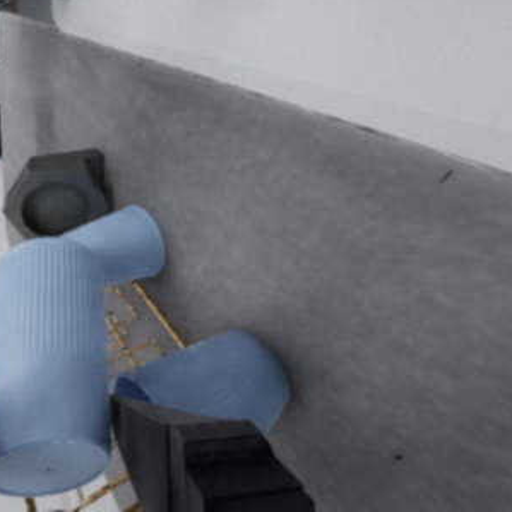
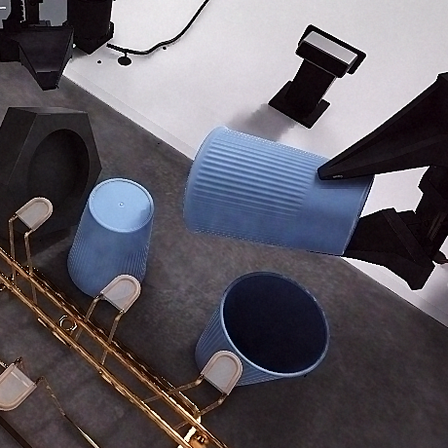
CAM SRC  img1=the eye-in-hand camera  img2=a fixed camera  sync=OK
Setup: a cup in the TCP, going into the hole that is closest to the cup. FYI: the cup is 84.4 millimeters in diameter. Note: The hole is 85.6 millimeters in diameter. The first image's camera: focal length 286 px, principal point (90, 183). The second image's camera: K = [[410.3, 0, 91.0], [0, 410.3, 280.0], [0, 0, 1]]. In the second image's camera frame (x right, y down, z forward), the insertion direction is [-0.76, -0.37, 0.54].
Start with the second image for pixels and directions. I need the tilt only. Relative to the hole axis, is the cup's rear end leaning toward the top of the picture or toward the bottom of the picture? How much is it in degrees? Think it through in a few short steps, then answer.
Leading end at (207, 181)
50 mm back along its center line: (271, 195)
If it were straight, that would be at (269, 197)
The difference has a component of 2.4 px toward the top of the picture
At about 1.43 px/mm, that's 2.4 / 1.43 = 1.7 mm
Its rear end leans asin(1.7 / 50) = 2° that way, so its leading end points toward the bottom of the picture
Final answer: Up, 2°
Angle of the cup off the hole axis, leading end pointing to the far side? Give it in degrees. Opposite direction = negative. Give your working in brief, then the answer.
If it were straight, the cup would be seen about 68° from end-on
It's seen about 70° from end-on
Its rear end leans 70 - 68 = 2° to the far side, so its leading end points to the near side
Final answer: -2
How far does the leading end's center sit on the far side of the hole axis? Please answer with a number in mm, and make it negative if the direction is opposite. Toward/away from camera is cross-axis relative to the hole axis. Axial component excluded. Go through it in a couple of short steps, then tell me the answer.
The second image: leading end at (207, 181), hole at (60, 175)
The first image: leading end at (49, 280), hole at (56, 212)
Let g be the gap along the axis, d the offset away from the second image's camera, and s the offset downward in the second image
s ≈ -30.1 mm
In the second image it looks 113.3 mm out along the axis: 0.75 g + 0.66 d + 0.03 s = 113.3
In the first image it looks 51.8 mm out along the axis: 0.59 g - 0.55 d + 0.6 s = 51.8
Solving: g = 135.8 mm, d = 18.7 mm
Final answer: 18.7
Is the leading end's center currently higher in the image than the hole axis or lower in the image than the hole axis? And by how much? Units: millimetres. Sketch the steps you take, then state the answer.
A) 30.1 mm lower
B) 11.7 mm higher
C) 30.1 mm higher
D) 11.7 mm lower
Leading end at (207, 181), hole at (60, 175)
Gap along the axis ≈ 136.1 mm
Pushed straight in, it lands at (80, 148)
Its miss has a component of 32.2 px toward the top of the picture
Scale that way ≈ 1.07 px/mm
Offset = 32.2 / 1.07 = 30.1 mm
Final answer: C
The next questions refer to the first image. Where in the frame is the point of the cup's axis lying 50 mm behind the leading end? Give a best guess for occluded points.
(48, 343)
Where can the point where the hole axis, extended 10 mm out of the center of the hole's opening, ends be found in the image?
(56, 216)
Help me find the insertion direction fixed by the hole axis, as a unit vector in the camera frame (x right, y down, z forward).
[-0.11, -0.50, 0.86]
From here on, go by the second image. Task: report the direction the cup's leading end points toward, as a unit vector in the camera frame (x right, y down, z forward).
[-0.79, -0.33, 0.51]
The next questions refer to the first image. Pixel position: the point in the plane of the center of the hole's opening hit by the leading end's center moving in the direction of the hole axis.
(50, 187)
